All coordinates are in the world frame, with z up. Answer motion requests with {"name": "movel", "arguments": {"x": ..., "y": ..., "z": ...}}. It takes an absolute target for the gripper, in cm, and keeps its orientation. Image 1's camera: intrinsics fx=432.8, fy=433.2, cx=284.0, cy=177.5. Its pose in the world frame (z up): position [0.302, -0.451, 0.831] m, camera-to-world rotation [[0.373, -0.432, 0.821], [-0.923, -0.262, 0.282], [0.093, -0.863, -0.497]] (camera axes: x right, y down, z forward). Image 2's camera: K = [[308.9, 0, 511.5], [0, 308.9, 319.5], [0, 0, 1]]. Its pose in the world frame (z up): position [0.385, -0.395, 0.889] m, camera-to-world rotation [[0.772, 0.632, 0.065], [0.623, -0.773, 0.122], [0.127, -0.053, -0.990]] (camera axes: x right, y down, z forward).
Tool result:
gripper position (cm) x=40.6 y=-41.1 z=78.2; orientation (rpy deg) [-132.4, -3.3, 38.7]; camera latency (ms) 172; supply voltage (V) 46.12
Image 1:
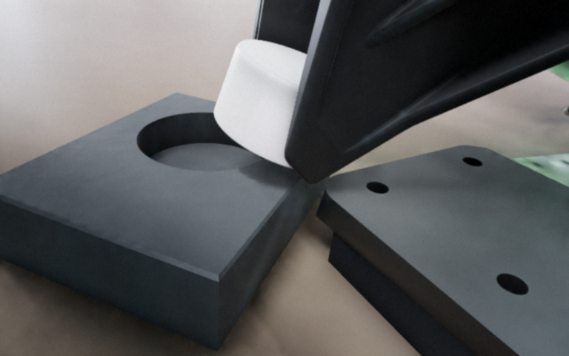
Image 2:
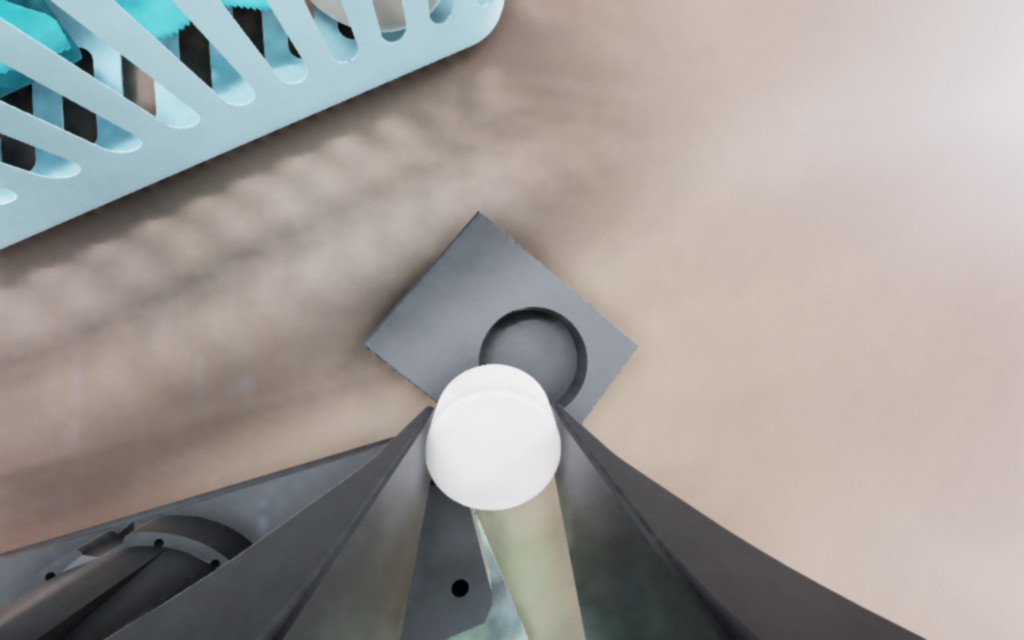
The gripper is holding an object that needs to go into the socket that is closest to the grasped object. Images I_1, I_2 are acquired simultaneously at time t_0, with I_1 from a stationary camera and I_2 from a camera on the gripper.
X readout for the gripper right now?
40.6

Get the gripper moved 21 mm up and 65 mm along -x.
{"name": "movel", "arguments": {"x": 34.1, "y": -41.1, "z": 80.3}}

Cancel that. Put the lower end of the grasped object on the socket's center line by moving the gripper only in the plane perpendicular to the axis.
{"name": "movel", "arguments": {"x": 40.7, "y": -38.7, "z": 78.2}}
